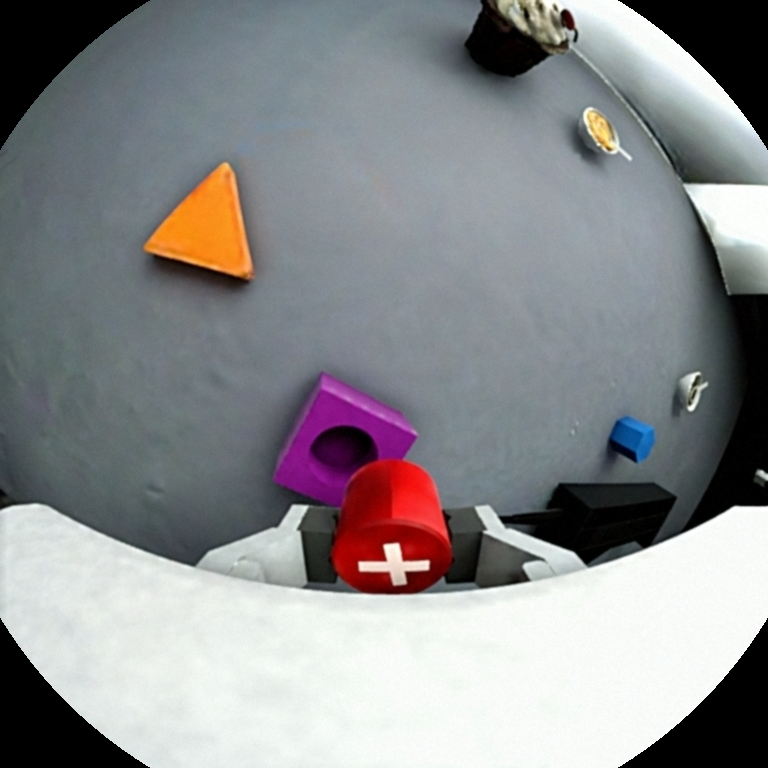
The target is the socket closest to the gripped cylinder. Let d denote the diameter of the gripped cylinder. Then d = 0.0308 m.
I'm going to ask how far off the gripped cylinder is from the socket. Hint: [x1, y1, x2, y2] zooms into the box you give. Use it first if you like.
[220, 320, 510, 610]
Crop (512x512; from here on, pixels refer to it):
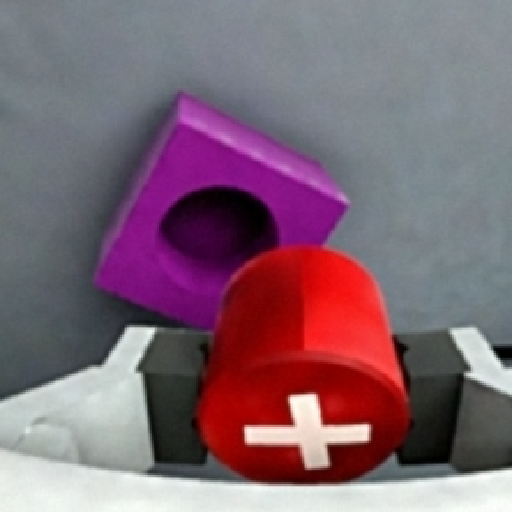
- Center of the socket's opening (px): (218, 243)
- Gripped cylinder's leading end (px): (301, 313)
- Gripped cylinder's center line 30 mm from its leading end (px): (303, 429)
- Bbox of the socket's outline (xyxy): [156, 186, 279, 295]
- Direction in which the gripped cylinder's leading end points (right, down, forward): [0.01, -0.25, 0.97]
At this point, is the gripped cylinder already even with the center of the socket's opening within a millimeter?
No
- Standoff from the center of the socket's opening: 39.0 mm
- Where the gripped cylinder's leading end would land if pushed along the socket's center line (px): (267, 225)
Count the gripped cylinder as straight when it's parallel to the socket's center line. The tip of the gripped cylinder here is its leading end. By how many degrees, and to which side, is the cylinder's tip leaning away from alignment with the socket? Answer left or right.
12 degrees, right
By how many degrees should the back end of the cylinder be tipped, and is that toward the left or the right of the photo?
12°, toward the right.
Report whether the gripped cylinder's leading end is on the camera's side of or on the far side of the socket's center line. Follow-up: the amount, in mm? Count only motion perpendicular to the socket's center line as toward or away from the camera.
Camera's side, 1.5 mm
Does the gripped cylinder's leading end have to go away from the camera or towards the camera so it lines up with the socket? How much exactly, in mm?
Away, 1.5 mm
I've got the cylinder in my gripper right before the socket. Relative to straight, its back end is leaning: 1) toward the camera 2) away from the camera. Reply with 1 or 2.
1
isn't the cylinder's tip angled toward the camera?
no
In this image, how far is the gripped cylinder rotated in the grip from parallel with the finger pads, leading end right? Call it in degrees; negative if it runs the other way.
0
